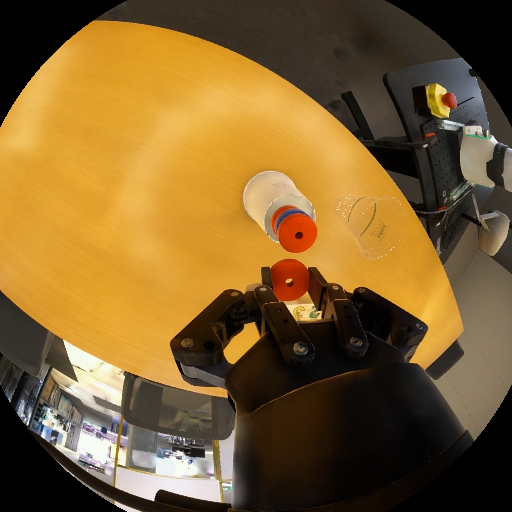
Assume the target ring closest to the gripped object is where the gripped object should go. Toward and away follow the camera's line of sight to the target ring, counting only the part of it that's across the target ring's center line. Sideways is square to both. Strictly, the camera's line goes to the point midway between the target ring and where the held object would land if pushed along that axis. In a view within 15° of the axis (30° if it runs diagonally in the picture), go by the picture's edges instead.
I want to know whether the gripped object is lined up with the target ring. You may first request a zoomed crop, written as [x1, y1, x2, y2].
[210, 190, 370, 350]
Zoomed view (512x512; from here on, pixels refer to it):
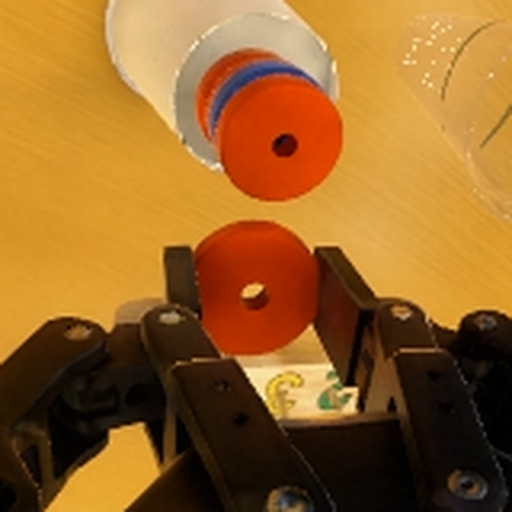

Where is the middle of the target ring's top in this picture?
(285, 146)

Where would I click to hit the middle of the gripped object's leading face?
(248, 282)

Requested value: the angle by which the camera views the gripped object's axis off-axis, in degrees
26.3 degrees

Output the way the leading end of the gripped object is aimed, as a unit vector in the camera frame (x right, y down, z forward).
[-0.02, -0.31, 0.95]

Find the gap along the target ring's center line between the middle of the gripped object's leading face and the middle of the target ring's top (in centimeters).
2.06 cm

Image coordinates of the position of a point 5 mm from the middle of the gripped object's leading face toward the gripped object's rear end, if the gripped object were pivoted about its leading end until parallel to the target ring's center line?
(253, 292)

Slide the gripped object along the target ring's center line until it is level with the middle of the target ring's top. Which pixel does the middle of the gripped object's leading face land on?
(231, 242)

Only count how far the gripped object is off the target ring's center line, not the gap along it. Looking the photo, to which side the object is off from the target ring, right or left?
Left

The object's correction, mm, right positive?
28.0 mm

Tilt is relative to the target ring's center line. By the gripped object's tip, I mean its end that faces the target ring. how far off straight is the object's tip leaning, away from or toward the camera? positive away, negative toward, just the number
+13.0°

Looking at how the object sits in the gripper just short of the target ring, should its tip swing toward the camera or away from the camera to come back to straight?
Its tip should swing 13.0° toward the camera.

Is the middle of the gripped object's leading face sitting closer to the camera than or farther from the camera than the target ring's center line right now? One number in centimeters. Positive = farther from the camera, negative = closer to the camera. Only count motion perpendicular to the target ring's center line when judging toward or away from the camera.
1.92
